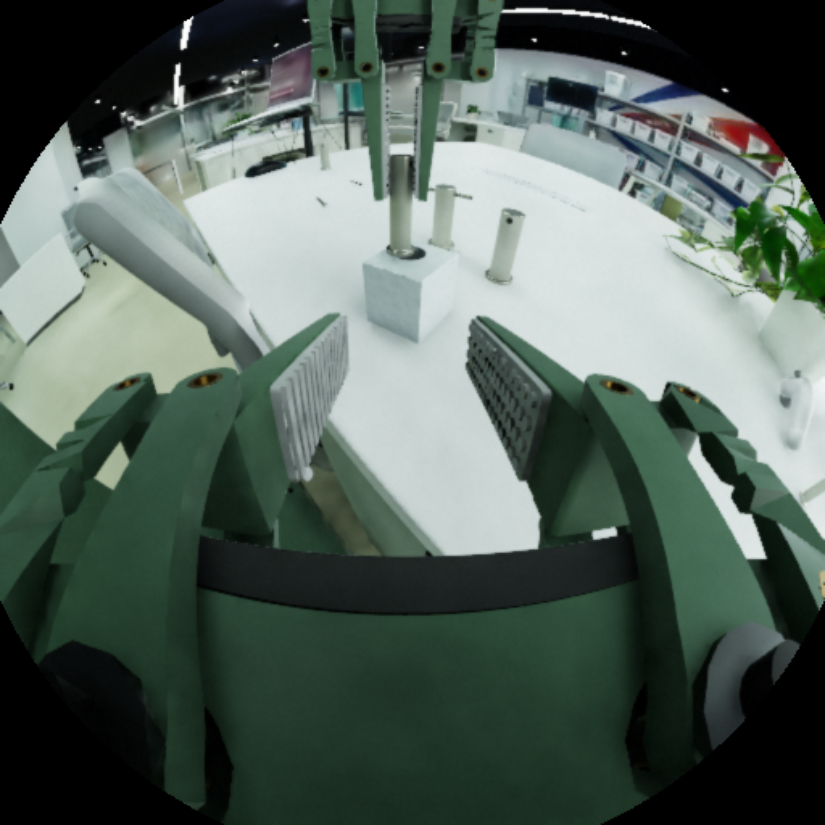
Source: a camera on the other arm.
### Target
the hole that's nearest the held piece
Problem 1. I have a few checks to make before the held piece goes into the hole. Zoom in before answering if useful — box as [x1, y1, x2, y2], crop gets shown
[300, 150, 470, 320]
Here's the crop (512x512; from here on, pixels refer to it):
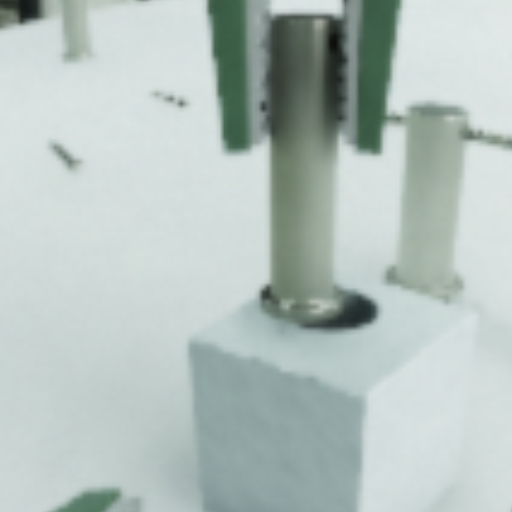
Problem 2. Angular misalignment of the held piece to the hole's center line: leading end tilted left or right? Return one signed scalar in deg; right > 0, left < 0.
0
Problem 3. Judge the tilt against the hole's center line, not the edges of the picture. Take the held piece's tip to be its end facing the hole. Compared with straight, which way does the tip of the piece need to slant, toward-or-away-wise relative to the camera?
Away from the camera
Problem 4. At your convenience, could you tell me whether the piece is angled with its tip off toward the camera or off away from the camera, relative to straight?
Toward
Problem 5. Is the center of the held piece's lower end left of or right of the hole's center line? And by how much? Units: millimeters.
left, 6 mm
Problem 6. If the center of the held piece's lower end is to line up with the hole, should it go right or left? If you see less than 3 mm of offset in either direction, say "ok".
right
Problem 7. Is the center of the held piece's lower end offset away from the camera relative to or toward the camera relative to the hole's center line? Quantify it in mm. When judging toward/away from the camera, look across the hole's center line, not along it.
Unclear from this view: somewhere between 6 mm toward and 5 mm away. I'd look again from closer, or from another side.
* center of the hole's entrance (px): x=329, y=308
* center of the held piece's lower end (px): x=302, y=306
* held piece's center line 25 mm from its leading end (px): x=303, y=199
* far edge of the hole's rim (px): x=329, y=288
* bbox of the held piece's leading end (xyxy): [259, 291, 345, 323]
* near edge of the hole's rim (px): x=329, y=331
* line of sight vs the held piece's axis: 67°
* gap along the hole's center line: 1 mm
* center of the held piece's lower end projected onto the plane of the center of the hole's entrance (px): x=302, y=312
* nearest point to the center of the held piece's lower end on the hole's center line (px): x=329, y=303
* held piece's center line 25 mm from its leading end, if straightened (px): x=303, y=201
